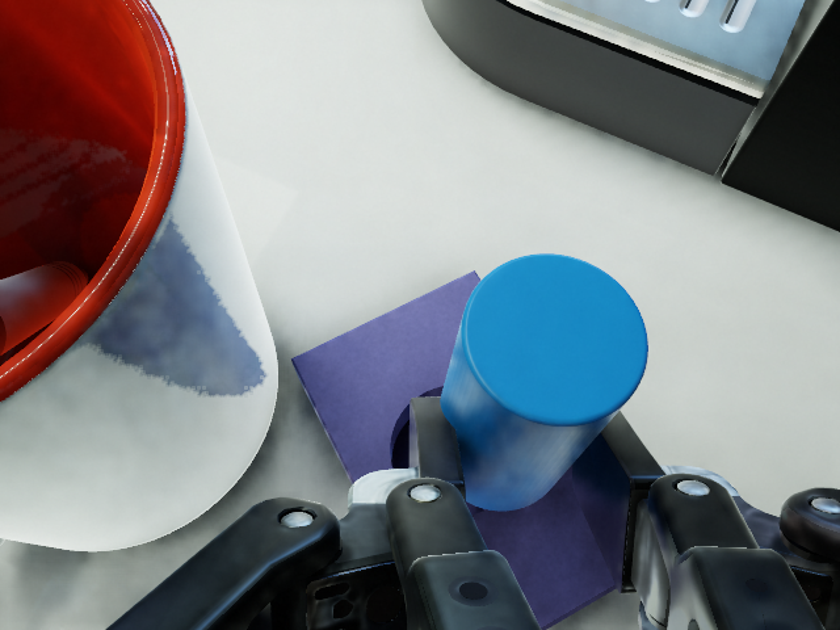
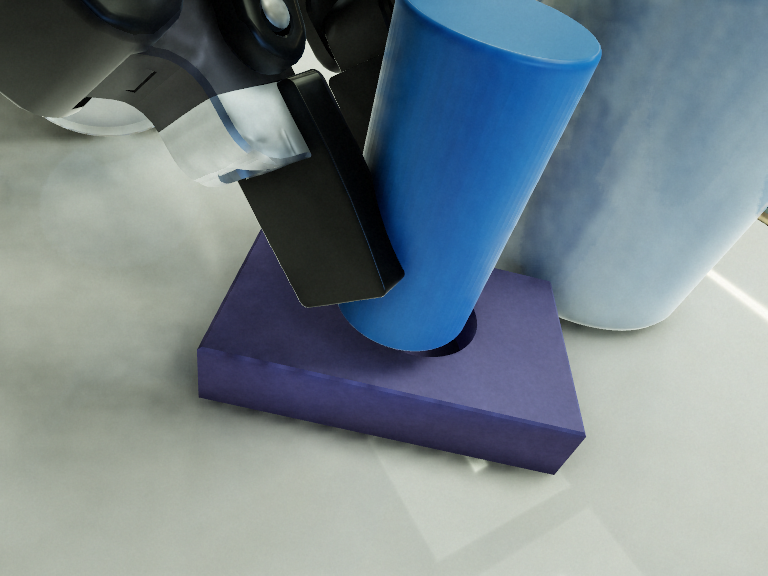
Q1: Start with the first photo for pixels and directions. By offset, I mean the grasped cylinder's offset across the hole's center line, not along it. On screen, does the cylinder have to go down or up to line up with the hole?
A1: Up

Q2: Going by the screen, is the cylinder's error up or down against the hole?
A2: The error is down on the screen.

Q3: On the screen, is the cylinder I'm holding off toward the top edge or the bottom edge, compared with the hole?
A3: bottom

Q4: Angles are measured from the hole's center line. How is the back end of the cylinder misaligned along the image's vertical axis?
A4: Tilted up

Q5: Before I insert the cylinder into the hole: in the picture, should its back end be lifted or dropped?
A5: Dropped

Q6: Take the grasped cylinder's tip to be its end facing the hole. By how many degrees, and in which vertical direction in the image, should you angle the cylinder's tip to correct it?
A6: 3° up

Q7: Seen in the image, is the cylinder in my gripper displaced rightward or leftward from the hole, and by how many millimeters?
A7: Rightward, 8.6 mm

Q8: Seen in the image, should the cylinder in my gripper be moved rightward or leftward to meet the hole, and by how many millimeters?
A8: Leftward, 8.6 mm

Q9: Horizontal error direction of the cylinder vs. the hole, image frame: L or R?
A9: R

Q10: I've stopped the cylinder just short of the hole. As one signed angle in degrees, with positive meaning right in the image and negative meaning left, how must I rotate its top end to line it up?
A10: -3°
